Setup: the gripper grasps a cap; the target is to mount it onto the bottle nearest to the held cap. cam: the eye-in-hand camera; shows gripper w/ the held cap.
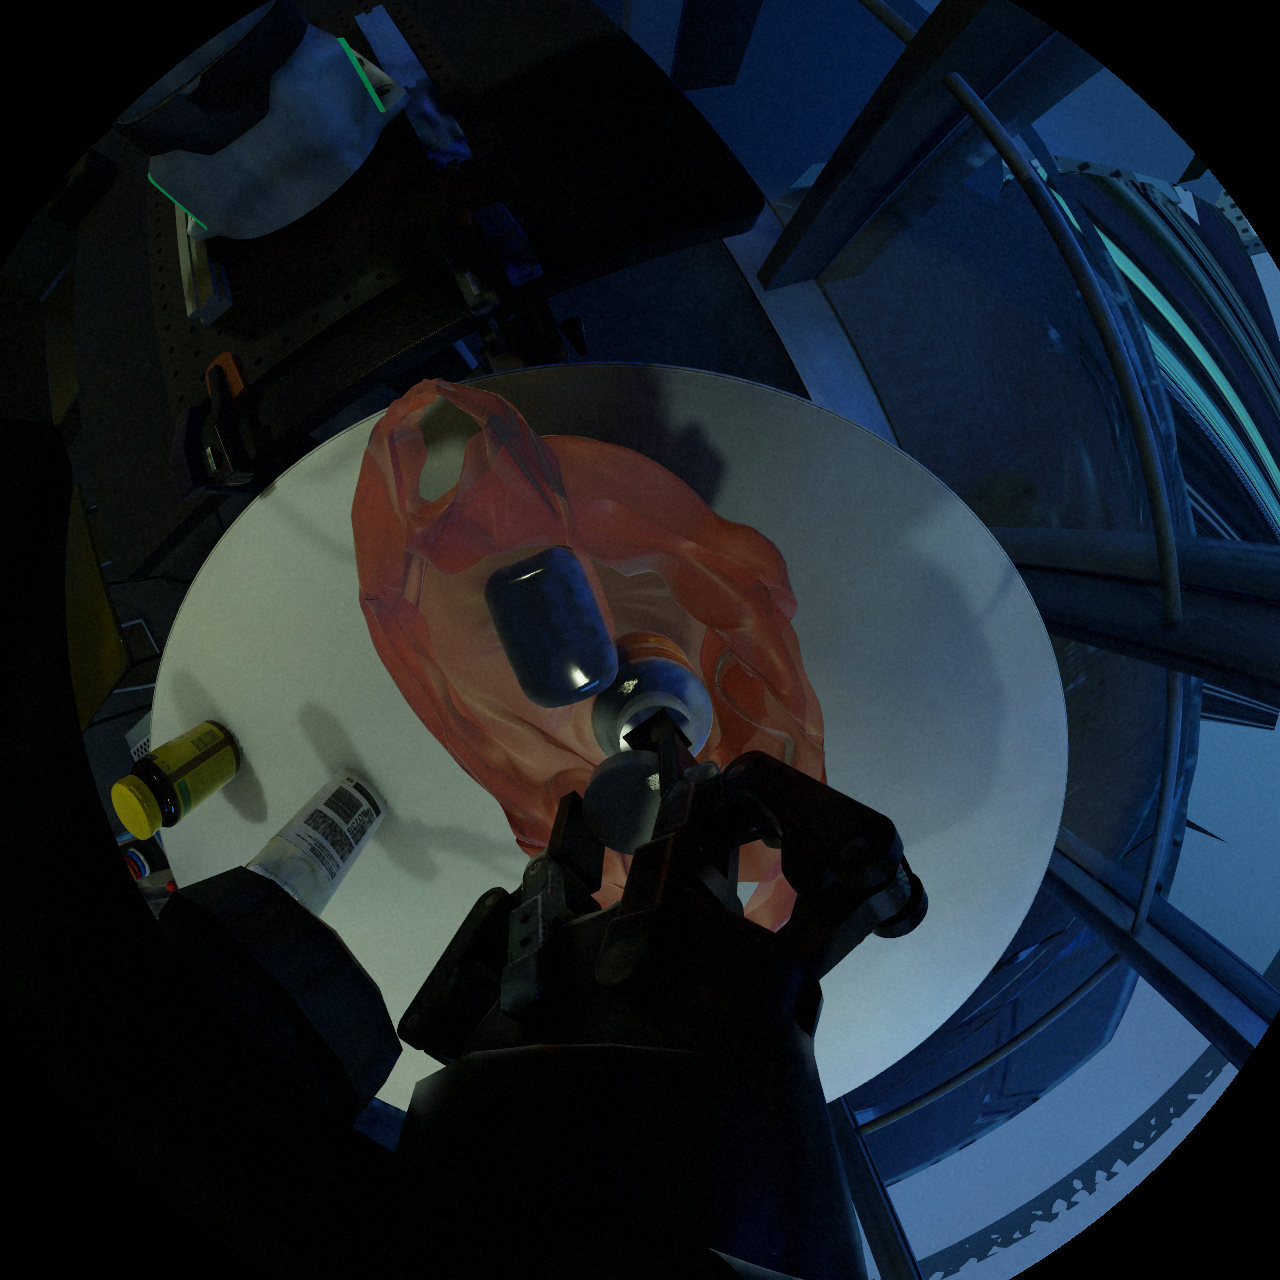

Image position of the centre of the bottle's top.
[657, 740]

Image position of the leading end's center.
[638, 797]

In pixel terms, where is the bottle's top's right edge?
[695, 734]

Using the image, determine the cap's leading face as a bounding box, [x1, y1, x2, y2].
[586, 750, 691, 839]

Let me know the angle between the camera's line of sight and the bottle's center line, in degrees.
25°

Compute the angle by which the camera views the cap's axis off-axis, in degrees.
30°

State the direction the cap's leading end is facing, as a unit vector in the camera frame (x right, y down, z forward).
[0.05, -0.21, 0.98]

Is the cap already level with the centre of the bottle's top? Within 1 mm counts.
no

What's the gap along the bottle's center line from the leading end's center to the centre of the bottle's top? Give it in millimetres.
24.7 mm

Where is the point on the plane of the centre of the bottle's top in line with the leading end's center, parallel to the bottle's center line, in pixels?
[634, 767]

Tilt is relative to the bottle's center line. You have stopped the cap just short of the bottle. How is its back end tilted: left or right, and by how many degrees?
Left, 6°

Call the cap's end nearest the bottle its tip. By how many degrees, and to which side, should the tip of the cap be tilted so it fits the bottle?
6° to the left

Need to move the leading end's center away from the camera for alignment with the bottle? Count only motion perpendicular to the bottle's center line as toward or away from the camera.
no

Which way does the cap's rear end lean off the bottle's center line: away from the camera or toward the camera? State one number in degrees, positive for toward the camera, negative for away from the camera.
2
